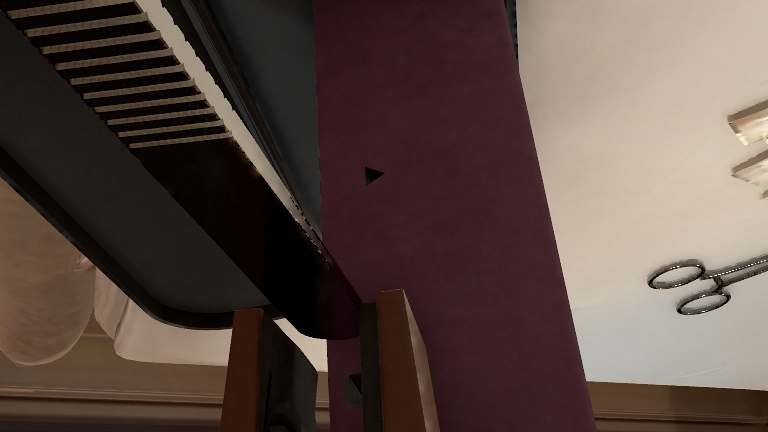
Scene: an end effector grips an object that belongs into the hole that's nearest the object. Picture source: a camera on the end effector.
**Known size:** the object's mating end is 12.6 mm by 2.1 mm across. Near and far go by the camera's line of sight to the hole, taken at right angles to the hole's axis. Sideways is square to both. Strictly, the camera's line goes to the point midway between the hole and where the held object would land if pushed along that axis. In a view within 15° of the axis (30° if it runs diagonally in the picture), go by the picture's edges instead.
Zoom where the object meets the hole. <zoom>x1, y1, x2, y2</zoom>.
<zoom>230, 162, 500, 432</zoom>
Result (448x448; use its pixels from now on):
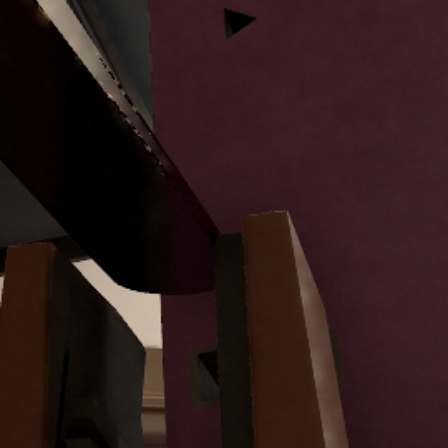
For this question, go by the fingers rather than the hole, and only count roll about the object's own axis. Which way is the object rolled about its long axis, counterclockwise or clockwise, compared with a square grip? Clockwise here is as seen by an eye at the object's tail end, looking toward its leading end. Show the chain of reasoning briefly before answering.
Across its leading end, its midline runs from x=148, y=287 to x=225, y=282
Square in the fingers, that would run from x=148, y=289 to x=225, y=280
So it's rolled about 3° clockwise
Answer: Clockwise
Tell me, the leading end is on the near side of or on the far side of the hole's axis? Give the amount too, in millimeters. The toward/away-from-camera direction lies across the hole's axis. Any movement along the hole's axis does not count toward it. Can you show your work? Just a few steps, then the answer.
Leading end at x=187, y=285, hole at x=264, y=368
Gap along the axis ≈ 32.1 mm
Pushed straight in, it lands at x=246, y=381
Its miss has a component of 1.5 px to the near side
Scale that way ≈ 7.53 px/mm
Offset = 1.5 / 7.53 = 0.2 mm
Answer: Near side, 0.2 mm
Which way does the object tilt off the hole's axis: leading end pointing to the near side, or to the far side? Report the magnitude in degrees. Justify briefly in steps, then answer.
Leading end at x=187, y=285
50 mm back along its center line: x=34, y=93
If it were straight, that would be at x=29, y=27
The difference has a component of 56.9 px to the near side
At about 11.02 px/mm, that's 56.9 / 11.02 = 5.2 mm
Its tail end leans asin(5.2 / 50) = 6° that way, so its leading end points to the far side
Answer: Far side, 6 degrees
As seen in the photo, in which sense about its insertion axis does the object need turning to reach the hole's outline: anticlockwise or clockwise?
anticlockwise
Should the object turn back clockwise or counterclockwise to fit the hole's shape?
counterclockwise
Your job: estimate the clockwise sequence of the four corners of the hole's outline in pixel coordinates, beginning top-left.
x=196, y=352, x=328, y=334, x=333, y=384, x=199, y=402
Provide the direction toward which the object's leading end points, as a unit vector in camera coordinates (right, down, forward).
[0.17, 0.41, 0.90]
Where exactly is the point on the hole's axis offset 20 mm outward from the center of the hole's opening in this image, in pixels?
x=231, y=311
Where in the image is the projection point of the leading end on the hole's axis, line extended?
x=208, y=270
